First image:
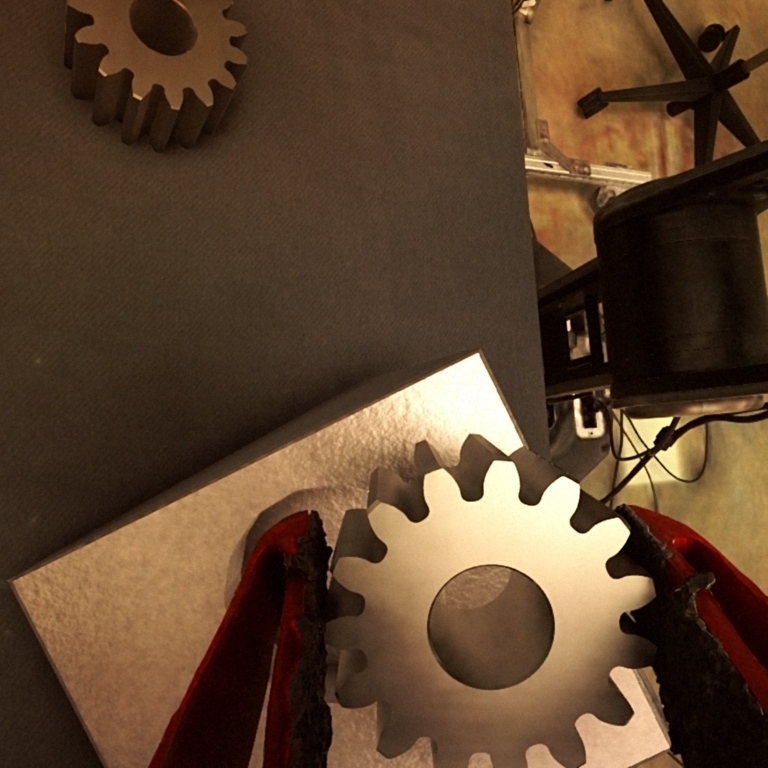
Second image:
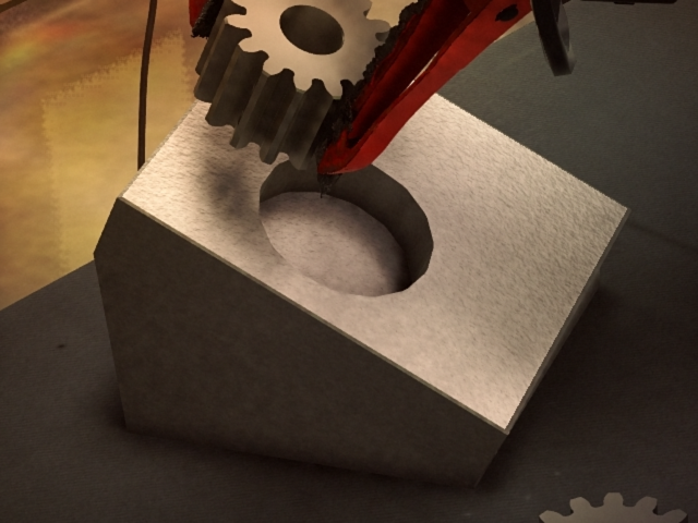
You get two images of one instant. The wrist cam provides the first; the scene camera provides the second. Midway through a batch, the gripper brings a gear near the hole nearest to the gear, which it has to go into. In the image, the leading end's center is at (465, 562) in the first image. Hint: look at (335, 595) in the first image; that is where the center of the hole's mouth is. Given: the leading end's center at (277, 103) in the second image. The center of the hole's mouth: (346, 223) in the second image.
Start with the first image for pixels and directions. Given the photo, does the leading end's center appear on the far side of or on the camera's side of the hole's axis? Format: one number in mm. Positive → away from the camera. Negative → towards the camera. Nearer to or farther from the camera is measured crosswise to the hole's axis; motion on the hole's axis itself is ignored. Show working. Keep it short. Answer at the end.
The first image: leading end at (465, 562), hole at (335, 595)
The second image: leading end at (277, 103), hole at (346, 223)
Let g be the gap along the axis, d the offset away from the first image's camera, and s the offset to the right in the first image
s ≈ 23.5 mm
In the first image it looks -9.4 mm out along the axis: 0.36 g + 0.91 d - 0.22 s = -9.4
In the second image it looks 17.4 mm out along the axis: 0.71 g + 0.61 d + 0.35 s = 17.4
Solving: g = 25.6 mm, d = -14.8 mm
So: -14.8
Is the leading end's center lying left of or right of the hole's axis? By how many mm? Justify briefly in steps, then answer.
Leading end at (465, 562), hole at (335, 595)
Gap along the axis ≈ 25.4 mm
Pushed straight in, it lands at (450, 522)
Its miss has a component of 116.0 px right
Scale that way ≈ 4.93 px/mm
Offset = 116.0 / 4.93 = 23.5 mm
So: 23.5 mm right
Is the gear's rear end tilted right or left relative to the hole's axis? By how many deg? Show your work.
Leading end at (465, 562)
20 mm back along its center line: (484, 610)
If it were straight, that would be at (483, 610)
The difference has a component of 1.3 px right
At about 7.64 px/mm, that's 1.3 / 7.64 = 0.2 mm
Its rear end leans asin(0.2 / 20) = 1° that way, so its leading end points left
So: 1° right
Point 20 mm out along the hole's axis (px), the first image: (325, 637)
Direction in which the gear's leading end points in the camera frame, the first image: [0.00, -0.04, 1.00]
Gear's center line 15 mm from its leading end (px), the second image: (298, 60)
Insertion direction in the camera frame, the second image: [-0.33, 0.62, 0.71]
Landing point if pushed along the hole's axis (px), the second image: (245, 172)
